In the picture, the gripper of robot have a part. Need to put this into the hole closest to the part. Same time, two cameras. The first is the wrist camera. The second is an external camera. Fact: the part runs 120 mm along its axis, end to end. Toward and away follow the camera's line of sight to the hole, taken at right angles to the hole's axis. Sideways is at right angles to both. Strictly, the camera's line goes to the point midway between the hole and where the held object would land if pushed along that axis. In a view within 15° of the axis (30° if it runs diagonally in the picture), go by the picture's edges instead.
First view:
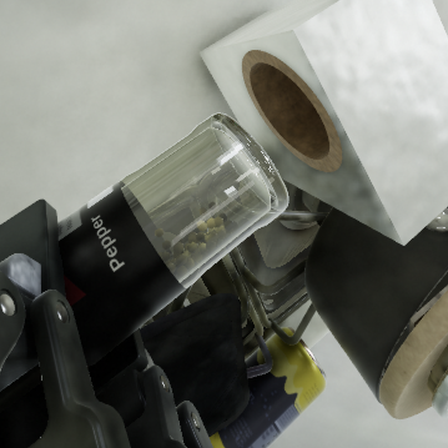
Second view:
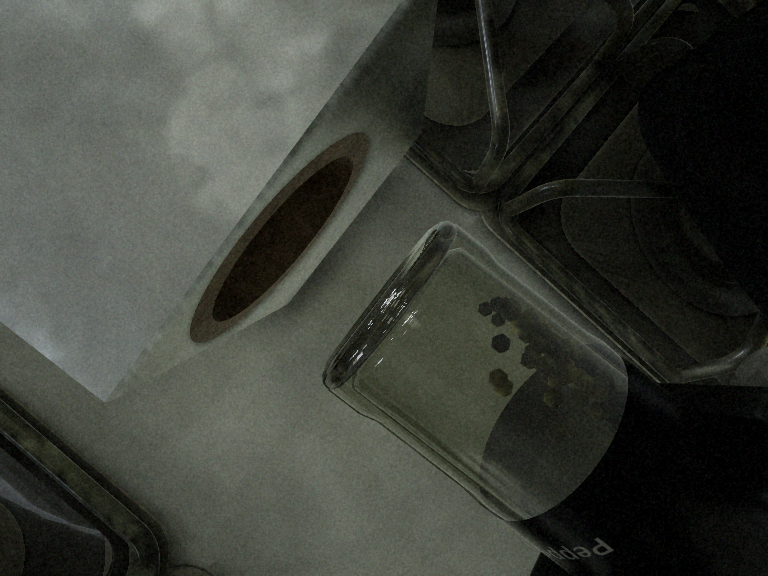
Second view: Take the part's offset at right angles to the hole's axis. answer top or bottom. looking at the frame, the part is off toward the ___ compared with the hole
top

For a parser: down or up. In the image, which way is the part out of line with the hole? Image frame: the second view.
up

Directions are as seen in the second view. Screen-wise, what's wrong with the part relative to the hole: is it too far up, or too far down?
It's too far up on the screen.

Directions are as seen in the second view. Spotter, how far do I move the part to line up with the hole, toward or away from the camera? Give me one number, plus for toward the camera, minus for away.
-7.9 mm

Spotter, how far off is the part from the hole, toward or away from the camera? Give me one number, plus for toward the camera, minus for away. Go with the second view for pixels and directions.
+7.9 mm

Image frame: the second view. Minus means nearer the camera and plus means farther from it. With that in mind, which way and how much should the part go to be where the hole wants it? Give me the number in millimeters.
+7.9 mm
